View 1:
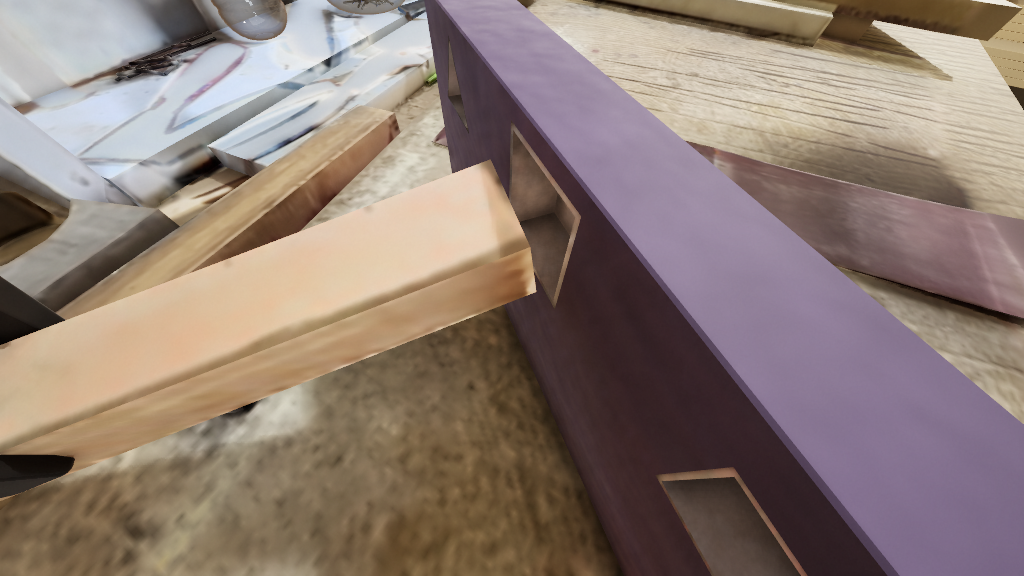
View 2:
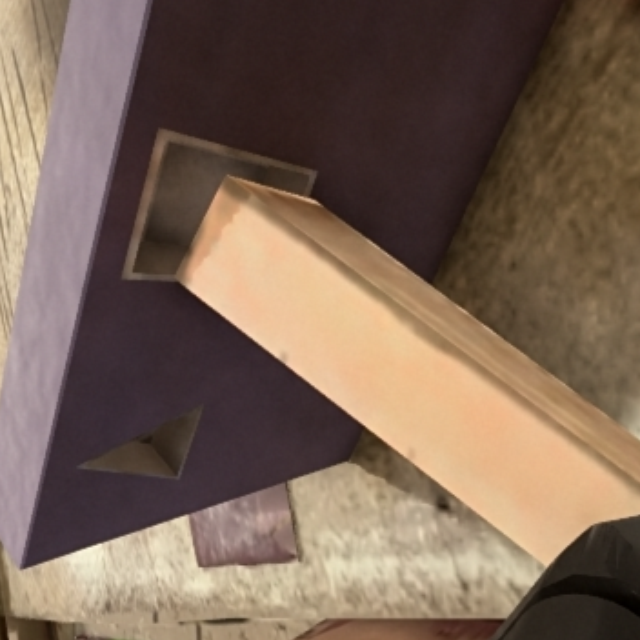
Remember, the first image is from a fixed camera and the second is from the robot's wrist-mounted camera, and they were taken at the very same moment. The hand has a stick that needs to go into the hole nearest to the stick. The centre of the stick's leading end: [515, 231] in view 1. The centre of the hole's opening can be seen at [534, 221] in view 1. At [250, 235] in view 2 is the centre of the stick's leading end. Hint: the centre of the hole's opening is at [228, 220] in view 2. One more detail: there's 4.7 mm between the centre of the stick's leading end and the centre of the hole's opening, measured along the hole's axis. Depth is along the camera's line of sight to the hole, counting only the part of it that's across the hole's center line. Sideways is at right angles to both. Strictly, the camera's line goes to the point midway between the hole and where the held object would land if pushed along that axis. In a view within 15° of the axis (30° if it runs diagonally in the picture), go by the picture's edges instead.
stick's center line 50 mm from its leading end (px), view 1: [335, 300]
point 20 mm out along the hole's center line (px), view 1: [459, 242]
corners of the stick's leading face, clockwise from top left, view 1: [490, 159], [530, 247], [536, 291], [505, 221]
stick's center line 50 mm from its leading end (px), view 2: [412, 357]
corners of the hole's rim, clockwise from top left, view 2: [166, 137], [310, 175], [273, 280], [131, 273]
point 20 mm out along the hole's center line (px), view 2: [277, 264]
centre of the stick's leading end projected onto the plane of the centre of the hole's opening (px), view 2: [239, 225]
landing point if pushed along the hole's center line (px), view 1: [532, 226]
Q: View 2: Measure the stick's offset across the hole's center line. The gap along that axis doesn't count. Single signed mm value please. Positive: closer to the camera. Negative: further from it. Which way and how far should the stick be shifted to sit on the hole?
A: 2.9
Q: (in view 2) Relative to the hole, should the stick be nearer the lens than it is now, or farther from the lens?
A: Nearer
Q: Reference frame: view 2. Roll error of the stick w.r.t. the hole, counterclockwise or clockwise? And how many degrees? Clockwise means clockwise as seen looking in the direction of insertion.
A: clockwise, 8°
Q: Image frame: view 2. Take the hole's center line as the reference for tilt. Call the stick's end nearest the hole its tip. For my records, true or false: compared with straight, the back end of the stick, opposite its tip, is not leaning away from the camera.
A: False
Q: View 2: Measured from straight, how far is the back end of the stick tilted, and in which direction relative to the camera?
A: 11°, away from the camera
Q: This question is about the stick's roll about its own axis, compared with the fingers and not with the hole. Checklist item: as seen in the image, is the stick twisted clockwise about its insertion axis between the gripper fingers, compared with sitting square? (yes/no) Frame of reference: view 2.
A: Yes
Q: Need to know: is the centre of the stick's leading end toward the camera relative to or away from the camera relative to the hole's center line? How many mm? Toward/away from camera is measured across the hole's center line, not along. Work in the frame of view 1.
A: away, 2.7 mm
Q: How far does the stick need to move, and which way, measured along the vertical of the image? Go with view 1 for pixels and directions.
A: 1.1 mm toward the top
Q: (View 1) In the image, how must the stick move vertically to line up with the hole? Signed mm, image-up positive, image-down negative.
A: +1.1 mm
